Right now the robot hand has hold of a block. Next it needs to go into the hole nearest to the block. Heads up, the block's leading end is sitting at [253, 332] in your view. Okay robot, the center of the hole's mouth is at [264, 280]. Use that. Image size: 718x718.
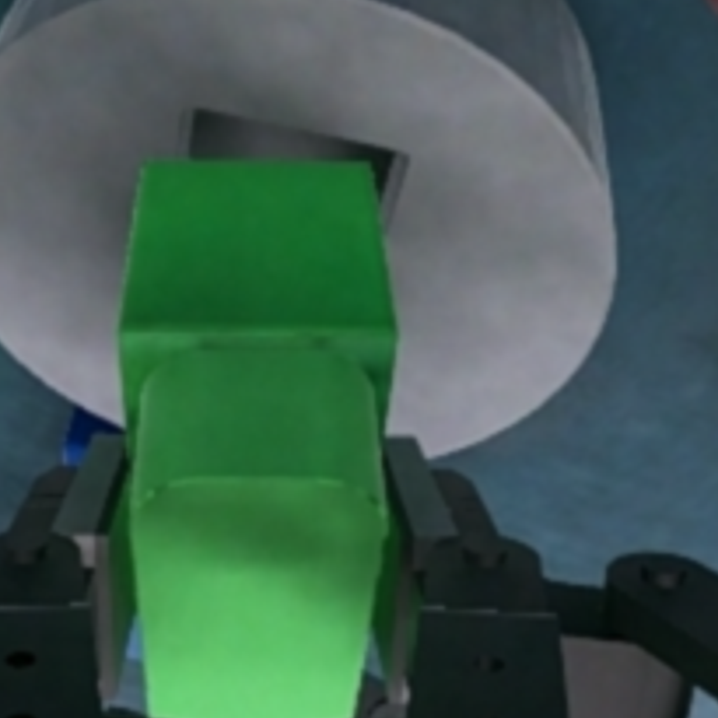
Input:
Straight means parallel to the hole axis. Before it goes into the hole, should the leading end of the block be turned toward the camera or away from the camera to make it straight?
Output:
toward

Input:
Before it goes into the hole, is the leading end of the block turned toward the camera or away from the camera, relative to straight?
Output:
away

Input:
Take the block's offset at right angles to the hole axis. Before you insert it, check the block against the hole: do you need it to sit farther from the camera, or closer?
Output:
Farther

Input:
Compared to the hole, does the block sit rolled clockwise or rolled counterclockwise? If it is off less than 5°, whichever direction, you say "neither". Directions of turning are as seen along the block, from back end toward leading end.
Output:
counterclockwise

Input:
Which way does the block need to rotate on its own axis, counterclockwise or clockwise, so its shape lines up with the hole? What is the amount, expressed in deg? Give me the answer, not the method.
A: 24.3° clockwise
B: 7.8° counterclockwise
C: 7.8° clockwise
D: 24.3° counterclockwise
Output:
C
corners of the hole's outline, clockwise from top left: [180, 104], [414, 153], [328, 414], [149, 377]
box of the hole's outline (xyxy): [149, 104, 414, 414]
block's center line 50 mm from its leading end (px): [254, 596]
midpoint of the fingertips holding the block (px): [254, 516]
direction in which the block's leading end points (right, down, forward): [0.03, -0.64, 0.77]
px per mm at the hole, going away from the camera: 4.1
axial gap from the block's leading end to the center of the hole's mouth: 13 mm
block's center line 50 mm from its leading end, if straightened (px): [195, 621]
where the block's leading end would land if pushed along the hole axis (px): [265, 273]
